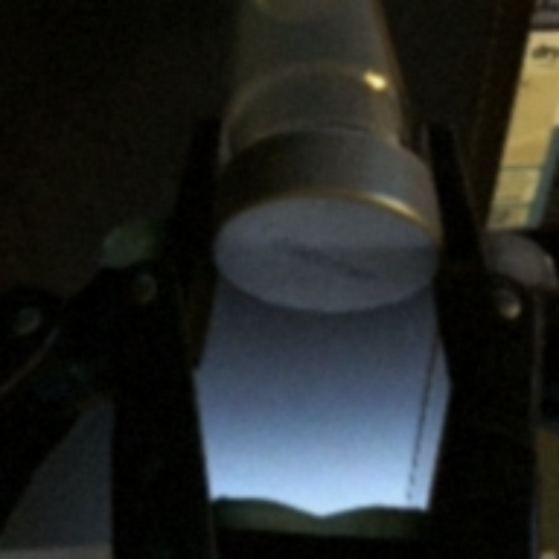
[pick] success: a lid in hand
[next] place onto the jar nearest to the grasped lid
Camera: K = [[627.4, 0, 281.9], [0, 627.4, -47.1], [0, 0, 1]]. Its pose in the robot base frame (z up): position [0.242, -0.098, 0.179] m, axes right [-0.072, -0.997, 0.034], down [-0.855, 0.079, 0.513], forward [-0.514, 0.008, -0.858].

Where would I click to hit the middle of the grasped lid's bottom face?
[324, 193]

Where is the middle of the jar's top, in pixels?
[318, 139]

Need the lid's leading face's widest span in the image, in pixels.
217

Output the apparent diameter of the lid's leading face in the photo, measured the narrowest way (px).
122

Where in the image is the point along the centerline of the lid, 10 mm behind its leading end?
[324, 240]

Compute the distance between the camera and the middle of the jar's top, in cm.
14.9 cm

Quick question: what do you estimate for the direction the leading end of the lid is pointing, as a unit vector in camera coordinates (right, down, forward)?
[0.05, -0.60, 0.79]

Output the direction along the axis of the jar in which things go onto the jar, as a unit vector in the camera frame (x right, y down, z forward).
[-0.03, -0.51, 0.86]

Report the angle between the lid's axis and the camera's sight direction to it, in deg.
58

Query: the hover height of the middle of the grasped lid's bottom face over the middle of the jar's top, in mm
14.6

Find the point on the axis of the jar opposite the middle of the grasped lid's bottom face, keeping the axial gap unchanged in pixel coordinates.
[323, 192]

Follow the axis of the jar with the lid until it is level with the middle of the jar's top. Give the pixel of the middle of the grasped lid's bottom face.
[318, 139]

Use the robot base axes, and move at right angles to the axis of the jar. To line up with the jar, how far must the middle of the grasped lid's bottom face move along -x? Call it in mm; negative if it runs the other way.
-0.3

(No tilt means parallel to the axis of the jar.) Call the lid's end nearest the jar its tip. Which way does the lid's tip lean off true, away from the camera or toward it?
Toward

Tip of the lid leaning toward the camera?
Yes

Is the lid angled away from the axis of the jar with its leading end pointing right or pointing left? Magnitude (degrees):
6° right

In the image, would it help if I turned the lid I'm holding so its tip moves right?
No

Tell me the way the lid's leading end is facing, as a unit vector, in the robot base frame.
[0.10, -0.10, -0.99]

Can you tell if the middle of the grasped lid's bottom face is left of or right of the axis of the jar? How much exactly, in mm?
0.1 mm right

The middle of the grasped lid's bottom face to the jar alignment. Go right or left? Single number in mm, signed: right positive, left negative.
-0.1

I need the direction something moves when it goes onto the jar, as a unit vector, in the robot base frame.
[0.00, 0.00, -1.00]
